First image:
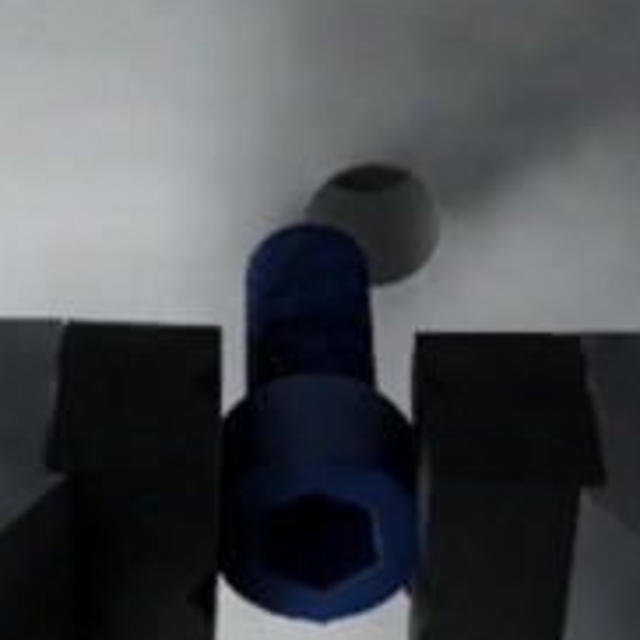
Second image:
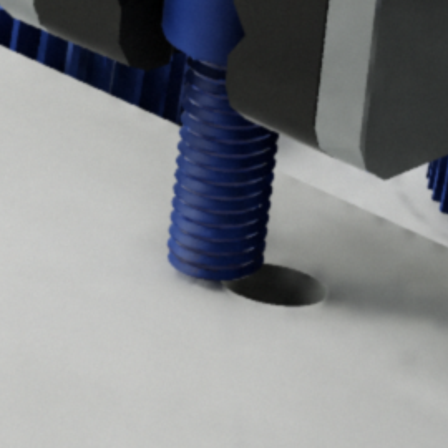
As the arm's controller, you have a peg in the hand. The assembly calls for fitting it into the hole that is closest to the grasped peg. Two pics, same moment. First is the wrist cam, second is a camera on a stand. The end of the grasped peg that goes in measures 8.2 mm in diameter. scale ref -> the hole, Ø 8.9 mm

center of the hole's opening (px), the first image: (373, 226)
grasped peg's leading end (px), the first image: (306, 270)
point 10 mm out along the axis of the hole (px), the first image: (378, 298)
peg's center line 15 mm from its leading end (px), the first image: (311, 403)
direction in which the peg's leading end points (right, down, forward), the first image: [0.06, -0.58, 0.81]
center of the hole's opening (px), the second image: (273, 283)
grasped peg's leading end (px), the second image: (214, 259)
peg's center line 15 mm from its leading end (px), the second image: (233, 98)
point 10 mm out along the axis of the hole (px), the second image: (293, 174)
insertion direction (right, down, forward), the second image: [-0.20, 0.92, 0.34]
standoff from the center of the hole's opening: 1 mm
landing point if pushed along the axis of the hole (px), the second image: (212, 270)
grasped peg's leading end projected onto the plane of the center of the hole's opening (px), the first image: (306, 262)
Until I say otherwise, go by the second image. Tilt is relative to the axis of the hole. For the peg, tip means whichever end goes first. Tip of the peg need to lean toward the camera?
Yes
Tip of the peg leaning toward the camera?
No
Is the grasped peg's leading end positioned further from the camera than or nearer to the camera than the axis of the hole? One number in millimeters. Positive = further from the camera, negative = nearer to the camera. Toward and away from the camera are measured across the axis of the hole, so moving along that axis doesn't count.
0
